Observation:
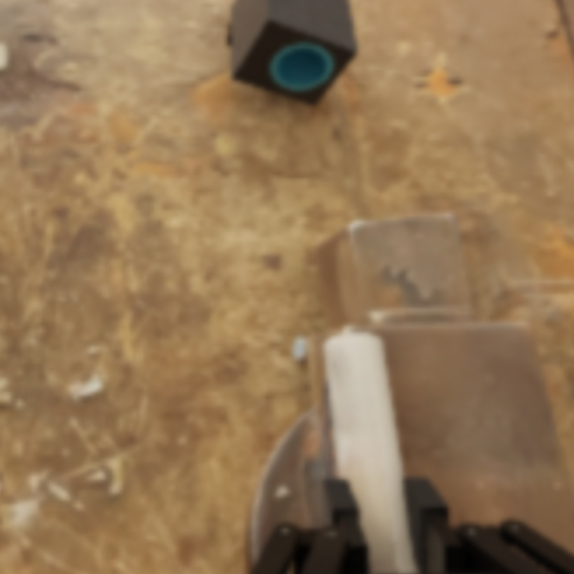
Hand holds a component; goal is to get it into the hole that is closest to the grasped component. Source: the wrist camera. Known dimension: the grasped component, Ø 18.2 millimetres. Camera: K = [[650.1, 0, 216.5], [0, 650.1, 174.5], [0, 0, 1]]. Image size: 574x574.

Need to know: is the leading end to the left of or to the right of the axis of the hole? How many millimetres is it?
7 mm right

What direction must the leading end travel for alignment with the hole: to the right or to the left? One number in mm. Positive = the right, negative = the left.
-7

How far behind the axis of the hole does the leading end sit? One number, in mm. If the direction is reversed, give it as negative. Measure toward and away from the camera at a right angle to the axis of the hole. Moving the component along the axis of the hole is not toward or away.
13

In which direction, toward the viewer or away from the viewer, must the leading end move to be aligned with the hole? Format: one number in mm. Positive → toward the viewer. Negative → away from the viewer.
13

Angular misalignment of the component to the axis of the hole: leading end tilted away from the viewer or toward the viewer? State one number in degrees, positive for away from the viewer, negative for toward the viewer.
-5

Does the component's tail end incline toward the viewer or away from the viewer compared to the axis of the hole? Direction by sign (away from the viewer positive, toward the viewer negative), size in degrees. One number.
5

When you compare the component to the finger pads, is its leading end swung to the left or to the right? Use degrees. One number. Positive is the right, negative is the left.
0
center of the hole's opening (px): (301, 67)
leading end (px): (352, 342)
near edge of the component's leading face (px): (352, 332)
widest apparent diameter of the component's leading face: 58 px
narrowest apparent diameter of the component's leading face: 19 px
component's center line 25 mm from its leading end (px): (363, 424)
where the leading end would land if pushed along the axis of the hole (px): (321, 87)
